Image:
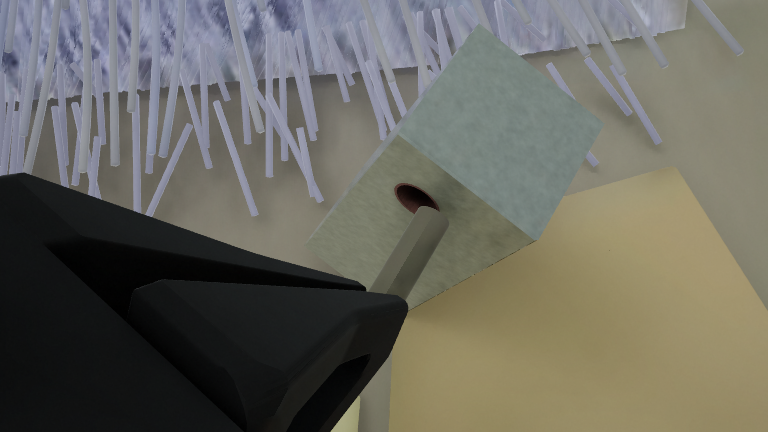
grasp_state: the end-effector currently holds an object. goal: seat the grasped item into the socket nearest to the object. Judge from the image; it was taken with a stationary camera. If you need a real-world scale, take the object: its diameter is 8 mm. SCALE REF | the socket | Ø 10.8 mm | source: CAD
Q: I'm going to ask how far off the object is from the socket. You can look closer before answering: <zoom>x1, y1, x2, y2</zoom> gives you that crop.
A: <zoom>350, 140, 520, 310</zoom>
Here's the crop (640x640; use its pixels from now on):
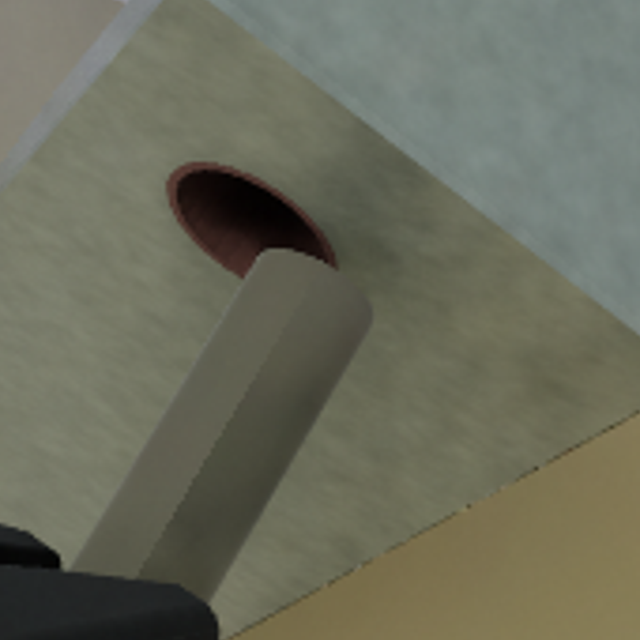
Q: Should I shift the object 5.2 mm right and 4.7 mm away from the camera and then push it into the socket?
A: No. That move goes the wrong way. Tilt the object's rear end 3° left and 6° towards the camera, pivoting on its leading end. Move the object 5.2 mm left and 4.7 mm away from the camera. Then push it straight in.
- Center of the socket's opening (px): x=251, y=230
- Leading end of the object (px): x=318, y=285
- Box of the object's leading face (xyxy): [260, 245, 377, 324]
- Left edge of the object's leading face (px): x=261, y=250
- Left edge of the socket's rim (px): x=178, y=182
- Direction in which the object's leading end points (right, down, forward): [0.50, -0.80, 0.34]
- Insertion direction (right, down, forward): [0.52, -0.73, 0.44]
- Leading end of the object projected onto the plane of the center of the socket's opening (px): x=343, y=248
